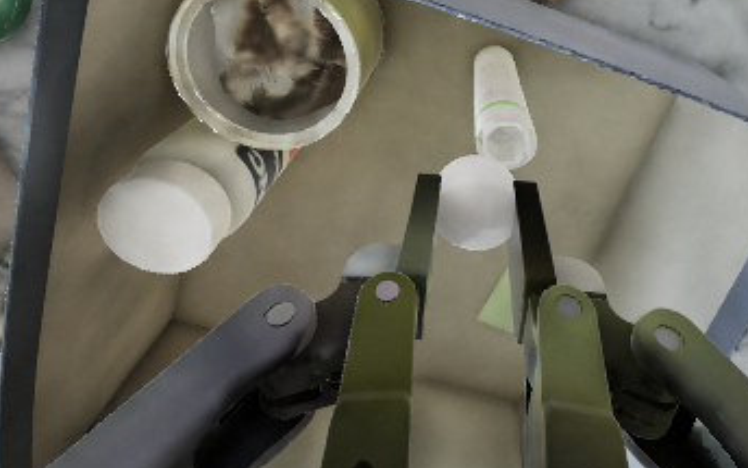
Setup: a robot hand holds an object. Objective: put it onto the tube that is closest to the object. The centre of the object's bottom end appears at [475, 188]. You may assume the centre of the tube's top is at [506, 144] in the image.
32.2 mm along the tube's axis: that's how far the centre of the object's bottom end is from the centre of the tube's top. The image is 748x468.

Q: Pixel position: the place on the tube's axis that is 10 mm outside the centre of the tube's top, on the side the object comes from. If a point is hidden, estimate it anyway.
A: [508, 157]

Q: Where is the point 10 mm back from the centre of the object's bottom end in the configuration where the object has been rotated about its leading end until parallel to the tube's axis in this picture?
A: [475, 209]

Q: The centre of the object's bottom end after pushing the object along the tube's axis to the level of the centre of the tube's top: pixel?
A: [475, 138]

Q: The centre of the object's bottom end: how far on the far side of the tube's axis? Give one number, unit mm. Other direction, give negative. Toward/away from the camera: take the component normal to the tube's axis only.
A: -3.5

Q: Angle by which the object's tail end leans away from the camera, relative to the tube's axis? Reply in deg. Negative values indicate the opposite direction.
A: -0.6

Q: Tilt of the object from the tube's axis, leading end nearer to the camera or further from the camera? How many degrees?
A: 0.6 degrees further
